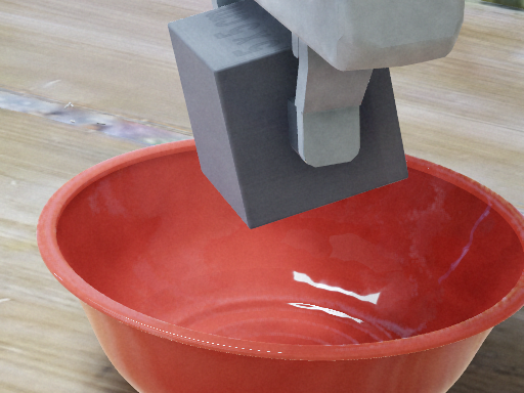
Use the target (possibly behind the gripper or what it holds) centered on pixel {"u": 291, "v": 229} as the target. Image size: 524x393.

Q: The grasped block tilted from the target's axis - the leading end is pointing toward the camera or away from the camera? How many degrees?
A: away, 2°

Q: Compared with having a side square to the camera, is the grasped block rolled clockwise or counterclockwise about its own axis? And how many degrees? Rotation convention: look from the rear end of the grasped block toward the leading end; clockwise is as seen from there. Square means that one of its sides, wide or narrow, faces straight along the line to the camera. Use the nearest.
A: counterclockwise, 15°

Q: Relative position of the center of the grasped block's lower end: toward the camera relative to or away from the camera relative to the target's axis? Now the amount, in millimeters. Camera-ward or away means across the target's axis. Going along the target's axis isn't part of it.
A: away, 1.9 mm

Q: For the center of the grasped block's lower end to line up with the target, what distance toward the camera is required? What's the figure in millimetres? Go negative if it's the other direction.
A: +1.9

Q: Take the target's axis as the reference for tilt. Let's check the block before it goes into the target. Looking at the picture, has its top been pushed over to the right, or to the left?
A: Left

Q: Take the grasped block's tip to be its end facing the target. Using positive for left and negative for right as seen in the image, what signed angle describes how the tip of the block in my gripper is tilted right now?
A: -14°
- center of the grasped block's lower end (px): (302, 175)
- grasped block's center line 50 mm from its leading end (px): (272, 31)
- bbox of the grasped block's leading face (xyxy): [201, 124, 410, 230]
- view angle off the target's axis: 65°
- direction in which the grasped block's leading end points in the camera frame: [0.20, 0.89, 0.42]
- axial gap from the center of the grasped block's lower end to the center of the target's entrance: 18.4 mm
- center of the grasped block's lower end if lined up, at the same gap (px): (294, 177)
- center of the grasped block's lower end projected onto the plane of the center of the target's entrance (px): (298, 227)
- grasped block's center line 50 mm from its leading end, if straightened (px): (312, 27)
